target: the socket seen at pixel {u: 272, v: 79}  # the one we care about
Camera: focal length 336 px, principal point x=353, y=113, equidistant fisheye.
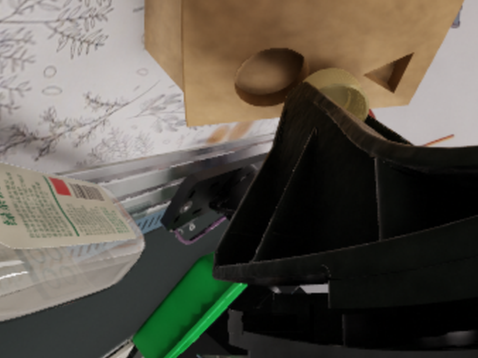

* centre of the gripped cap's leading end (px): x=326, y=95
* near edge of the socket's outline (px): x=258, y=52
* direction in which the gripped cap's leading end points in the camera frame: [-0.32, -0.60, 0.73]
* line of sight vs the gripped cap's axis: 38 degrees
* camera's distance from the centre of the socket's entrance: 14.0 cm
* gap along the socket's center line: 4.9 mm

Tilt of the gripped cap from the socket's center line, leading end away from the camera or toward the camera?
away

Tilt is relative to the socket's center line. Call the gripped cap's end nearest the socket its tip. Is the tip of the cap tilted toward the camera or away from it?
away

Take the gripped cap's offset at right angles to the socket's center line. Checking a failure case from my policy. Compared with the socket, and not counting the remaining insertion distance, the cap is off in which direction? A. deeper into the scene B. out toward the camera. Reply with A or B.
A

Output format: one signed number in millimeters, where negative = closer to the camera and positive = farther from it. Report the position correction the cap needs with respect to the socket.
-17.8
